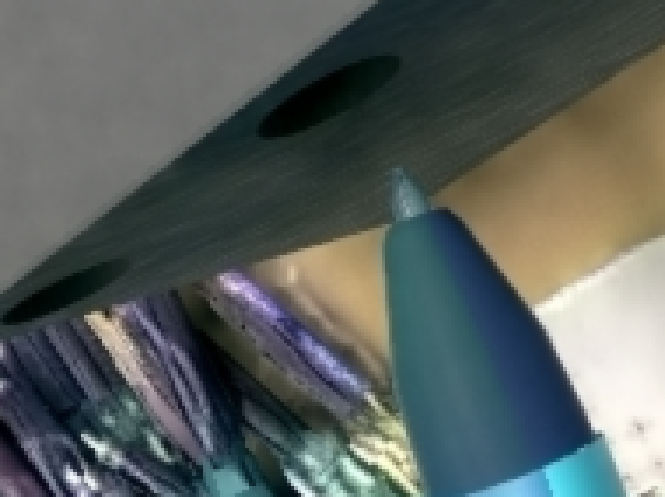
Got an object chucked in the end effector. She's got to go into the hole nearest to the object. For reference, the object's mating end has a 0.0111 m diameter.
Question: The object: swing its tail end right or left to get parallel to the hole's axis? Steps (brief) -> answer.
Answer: Leading end at (397, 168)
20 mm back along its center line: (468, 362)
If it were straight, that would be at (498, 348)
The difference has a component of 33.5 px left
At about 10.11 px/mm, that's 33.5 / 10.11 = 3.3 mm
Its tail end leans asin(3.3 / 20) = 9° that way, so its leading end points right
Final answer: right

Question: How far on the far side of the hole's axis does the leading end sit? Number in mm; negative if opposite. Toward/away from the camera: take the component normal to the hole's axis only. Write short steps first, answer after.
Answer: Leading end at (397, 168), hole at (330, 97)
Gap along the axis ≈ 7.3 mm
Pushed straight in, it lands at (359, 101)
Its miss has a component of 17.5 px to the far side
Scale that way ≈ 2.57 px/mm
Offset = 17.5 / 2.57 = 6.8 mm
Final answer: 6.8
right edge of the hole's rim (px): (401, 59)
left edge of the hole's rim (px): (257, 136)
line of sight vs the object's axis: 81 degrees
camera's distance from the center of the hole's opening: 11.3 cm
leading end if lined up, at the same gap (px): (370, 169)
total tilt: 10 degrees
